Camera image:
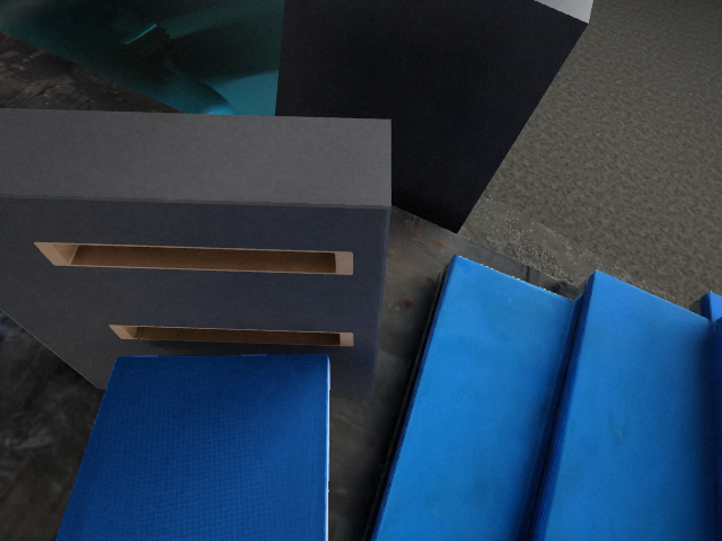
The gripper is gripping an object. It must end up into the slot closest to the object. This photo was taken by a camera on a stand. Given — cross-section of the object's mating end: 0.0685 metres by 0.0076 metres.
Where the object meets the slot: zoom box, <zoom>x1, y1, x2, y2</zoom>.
<zoom>0, 171, 370, 541</zoom>
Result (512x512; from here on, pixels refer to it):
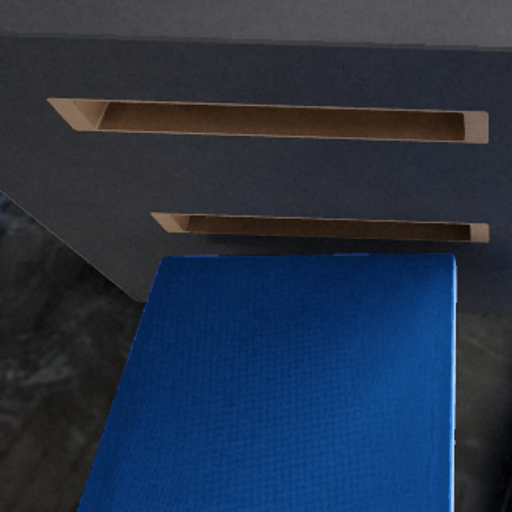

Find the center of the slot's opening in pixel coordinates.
[323, 228]

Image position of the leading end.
[313, 257]

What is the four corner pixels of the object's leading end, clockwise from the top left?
[165, 249], [455, 252], [456, 265], [178, 262]

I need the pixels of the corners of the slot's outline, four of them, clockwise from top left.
[169, 214], [470, 224], [471, 241], [183, 231]

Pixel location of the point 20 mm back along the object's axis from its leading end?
[299, 342]

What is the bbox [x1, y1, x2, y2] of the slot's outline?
[169, 214, 471, 241]

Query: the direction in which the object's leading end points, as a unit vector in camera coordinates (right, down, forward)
[0.01, -0.83, 0.55]

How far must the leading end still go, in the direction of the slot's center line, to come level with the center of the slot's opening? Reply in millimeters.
6.2 mm

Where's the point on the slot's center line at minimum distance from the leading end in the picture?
[318, 252]

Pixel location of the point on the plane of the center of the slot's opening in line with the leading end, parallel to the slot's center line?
[318, 233]

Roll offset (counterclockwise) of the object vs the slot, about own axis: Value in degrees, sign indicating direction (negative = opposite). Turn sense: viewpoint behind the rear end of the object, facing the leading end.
+1

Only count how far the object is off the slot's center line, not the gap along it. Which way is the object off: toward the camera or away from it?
Away from the camera, 3.5 mm.

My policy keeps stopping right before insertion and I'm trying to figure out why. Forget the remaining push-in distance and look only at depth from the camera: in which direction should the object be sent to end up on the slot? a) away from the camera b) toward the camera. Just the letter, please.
b
